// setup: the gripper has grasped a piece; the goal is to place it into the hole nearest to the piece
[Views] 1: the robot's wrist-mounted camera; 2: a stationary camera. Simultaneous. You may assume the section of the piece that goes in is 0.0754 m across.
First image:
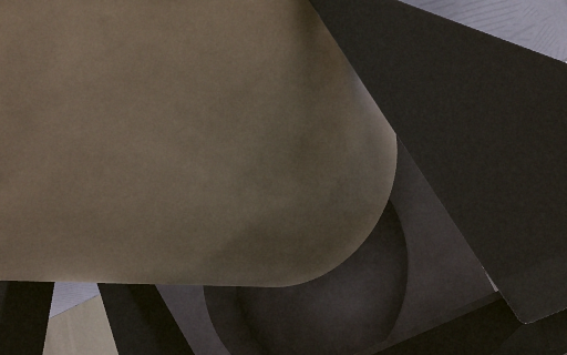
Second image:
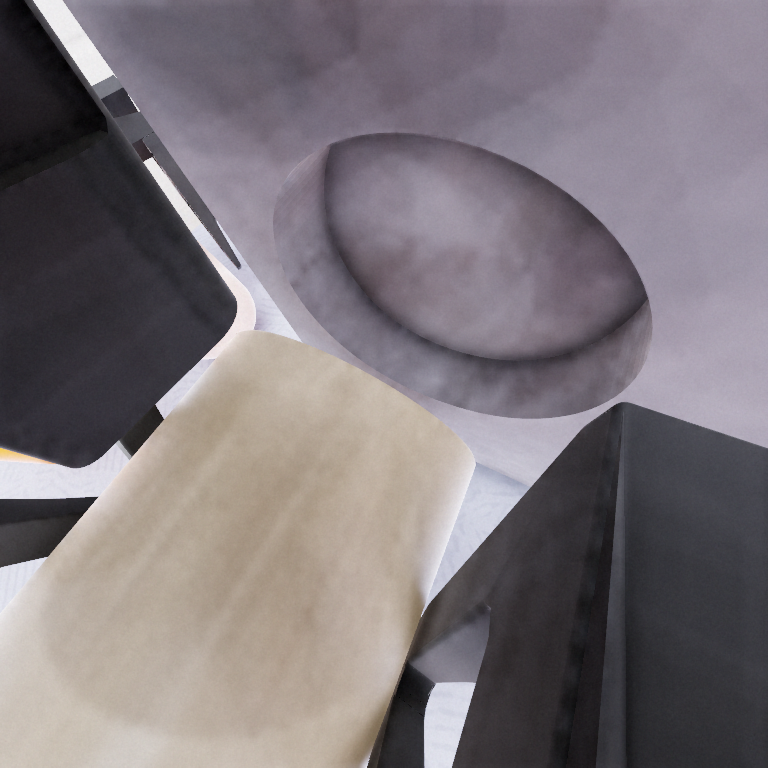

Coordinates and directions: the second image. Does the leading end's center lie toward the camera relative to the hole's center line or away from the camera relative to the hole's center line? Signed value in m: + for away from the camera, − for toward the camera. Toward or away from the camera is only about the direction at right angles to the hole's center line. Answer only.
0.0280
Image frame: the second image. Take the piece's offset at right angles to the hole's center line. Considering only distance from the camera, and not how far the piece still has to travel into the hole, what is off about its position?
It is too far from the camera
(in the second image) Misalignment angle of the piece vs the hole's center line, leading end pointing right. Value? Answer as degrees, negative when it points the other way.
0.4
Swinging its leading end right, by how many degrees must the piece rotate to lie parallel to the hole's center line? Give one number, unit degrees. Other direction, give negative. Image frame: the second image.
-0.4
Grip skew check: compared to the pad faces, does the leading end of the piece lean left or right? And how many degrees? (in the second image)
left, 0.3°
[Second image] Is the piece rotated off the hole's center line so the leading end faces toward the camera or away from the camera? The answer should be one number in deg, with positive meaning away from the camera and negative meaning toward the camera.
0.4
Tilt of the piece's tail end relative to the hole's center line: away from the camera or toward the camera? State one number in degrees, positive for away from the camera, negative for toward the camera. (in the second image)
-0.4
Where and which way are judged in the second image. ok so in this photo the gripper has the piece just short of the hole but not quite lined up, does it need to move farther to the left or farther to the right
farther to the right
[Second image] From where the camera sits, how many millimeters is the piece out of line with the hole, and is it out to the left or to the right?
6.6 mm, to the left
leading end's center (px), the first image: (280, 165)
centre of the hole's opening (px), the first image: (292, 261)
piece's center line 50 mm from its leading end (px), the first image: (165, 104)
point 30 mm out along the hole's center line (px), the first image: (239, 252)
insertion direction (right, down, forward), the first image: [0.50, 0.25, 0.83]
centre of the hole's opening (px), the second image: (425, 333)
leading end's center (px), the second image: (355, 408)
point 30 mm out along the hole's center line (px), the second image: (362, 452)
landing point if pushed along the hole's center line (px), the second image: (381, 361)
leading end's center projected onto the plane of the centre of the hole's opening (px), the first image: (305, 178)
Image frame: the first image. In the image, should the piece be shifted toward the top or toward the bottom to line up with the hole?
Toward the bottom
